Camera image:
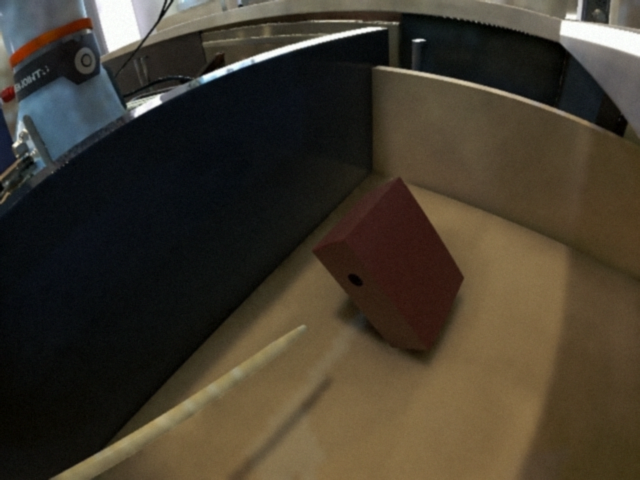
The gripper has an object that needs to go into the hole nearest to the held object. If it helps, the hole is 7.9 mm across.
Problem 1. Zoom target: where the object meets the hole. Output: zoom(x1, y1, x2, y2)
zoom(220, 210, 410, 400)
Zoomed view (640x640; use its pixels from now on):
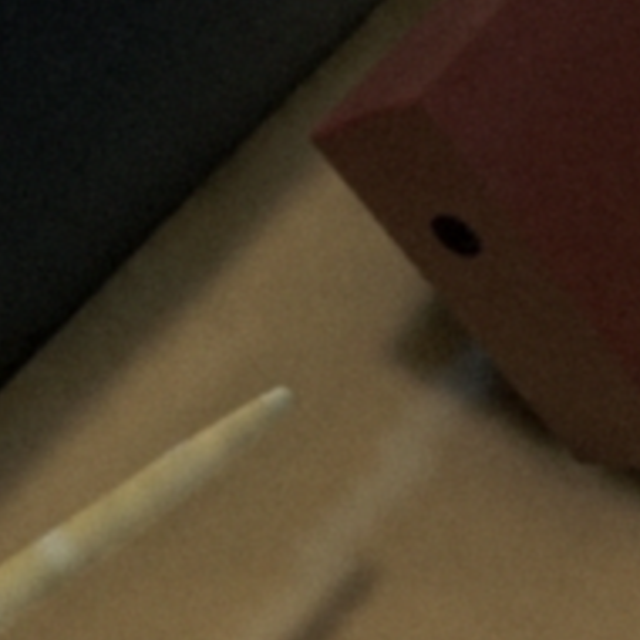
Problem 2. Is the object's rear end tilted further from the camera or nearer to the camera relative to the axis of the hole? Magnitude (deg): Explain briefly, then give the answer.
If it were straight, the object would be seen about 72° from end-on
It's seen about 61° from end-on
Its rear end leans 72 - 61 = 11° nearer to the camera, so its leading end points further from the camera
=> Nearer, 11°
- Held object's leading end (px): (288, 393)
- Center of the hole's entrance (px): (455, 236)
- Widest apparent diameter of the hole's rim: 59 px
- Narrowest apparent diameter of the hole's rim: 30 px
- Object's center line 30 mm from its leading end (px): (91, 535)
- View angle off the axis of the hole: 60°
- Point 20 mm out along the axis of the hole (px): (370, 343)
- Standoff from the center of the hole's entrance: 32.4 mm
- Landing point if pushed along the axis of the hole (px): (436, 213)
